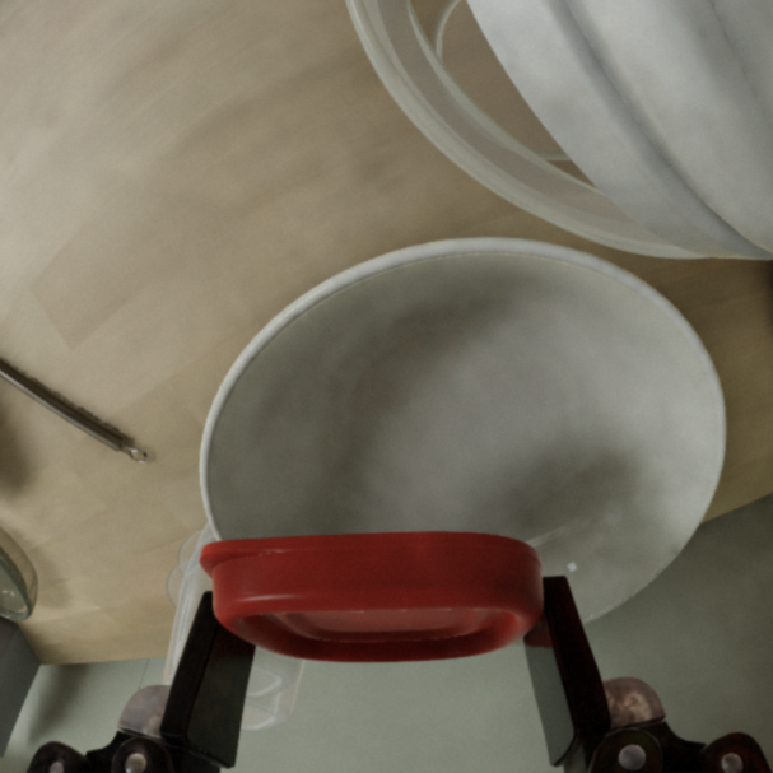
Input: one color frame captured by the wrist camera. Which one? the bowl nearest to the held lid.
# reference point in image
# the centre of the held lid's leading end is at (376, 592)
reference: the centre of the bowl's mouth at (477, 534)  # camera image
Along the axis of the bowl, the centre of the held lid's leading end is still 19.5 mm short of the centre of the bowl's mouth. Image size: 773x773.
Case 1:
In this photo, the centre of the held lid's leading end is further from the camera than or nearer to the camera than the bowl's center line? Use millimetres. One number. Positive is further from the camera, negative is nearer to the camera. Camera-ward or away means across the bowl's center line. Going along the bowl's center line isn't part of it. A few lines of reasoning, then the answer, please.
Leading end at (376, 592), bowl at (477, 534)
Gap along the axis ≈ 19.5 mm
Pushed straight in, it lands at (379, 529)
Its miss has a component of 10.9 px nearer to the camera
Scale that way ≈ 2.61 px/mm
Offset = 10.9 / 2.61 = 4.2 mm
=> -4.2

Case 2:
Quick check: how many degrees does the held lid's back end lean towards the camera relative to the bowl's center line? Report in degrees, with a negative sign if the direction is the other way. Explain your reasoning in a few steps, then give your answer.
If it were straight, the held lid would be seen about 55° from end-on
It's seen about 73° from end-on
Its back end leans 73 - 55 = 18° further from the camera, so its leading end points nearer to the camera
=> -18

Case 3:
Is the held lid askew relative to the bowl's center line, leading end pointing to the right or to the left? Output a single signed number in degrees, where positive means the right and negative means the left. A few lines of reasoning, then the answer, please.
Leading end at (376, 592)
10 mm back along its center line: (376, 635)
If it were straight, that would be at (374, 630)
The difference has a component of 0.0 px to the left
At about 4.61 px/mm, that's 0.0 / 4.61 = 0.0 mm
Its back end leans asin(0.0 / 10) = 0° that way
=> 0
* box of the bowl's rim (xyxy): [210, 256, 718, 654]
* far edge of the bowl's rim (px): (468, 654)
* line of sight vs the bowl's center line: 49 degrees
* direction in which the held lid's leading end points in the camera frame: [-0.03, -0.84, 0.54]
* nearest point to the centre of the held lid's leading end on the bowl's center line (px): (487, 595)
